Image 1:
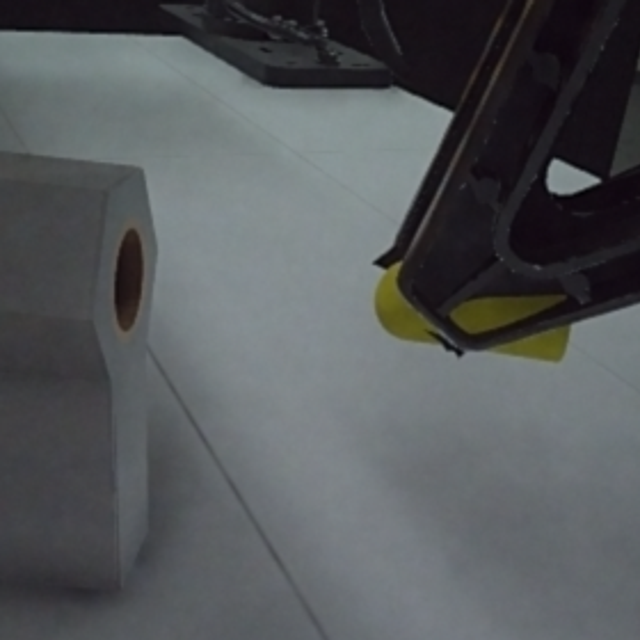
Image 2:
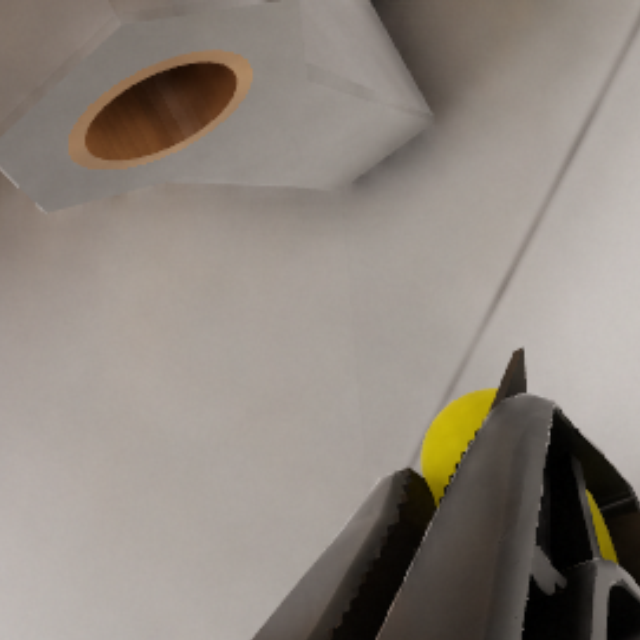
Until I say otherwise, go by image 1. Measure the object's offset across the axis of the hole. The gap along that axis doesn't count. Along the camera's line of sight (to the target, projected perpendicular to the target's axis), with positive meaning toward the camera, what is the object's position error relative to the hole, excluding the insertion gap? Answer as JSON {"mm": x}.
{"mm": -9.6}
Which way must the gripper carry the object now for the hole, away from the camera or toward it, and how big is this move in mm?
Toward the camera, 9.6 mm.
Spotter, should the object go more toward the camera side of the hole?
Yes
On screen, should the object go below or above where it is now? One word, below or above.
below
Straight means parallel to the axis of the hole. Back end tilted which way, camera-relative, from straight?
Toward the camera.
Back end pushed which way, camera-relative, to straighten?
Away from the camera.
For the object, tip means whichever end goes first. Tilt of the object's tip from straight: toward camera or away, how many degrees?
Away, 6°
